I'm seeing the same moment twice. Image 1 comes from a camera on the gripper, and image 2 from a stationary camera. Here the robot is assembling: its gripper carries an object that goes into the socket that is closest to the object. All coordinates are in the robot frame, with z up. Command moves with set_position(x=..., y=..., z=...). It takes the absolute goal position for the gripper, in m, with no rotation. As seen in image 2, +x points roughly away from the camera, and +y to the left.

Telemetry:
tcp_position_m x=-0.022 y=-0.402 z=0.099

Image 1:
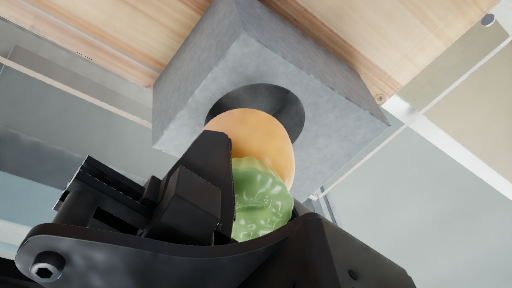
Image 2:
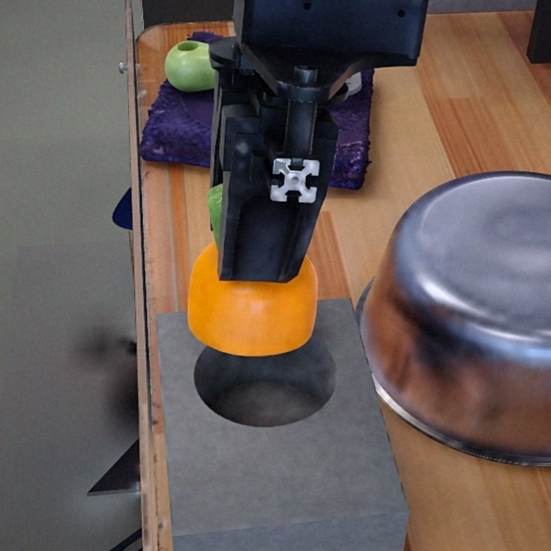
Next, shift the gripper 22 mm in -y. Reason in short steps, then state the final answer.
Now at x=-0.022 y=-0.402 z=0.099
Move by x=0.000 y=-0.022 z=0.000
x: -0.022 + 0.000 = -0.022
y: -0.402 - 0.022 = -0.424
z: 0.099 + 0.000 = 0.099
Answer: set_position(x=-0.022, y=-0.424, z=0.099)
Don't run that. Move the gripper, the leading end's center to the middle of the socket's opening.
set_position(x=-0.028, y=-0.406, z=0.085)
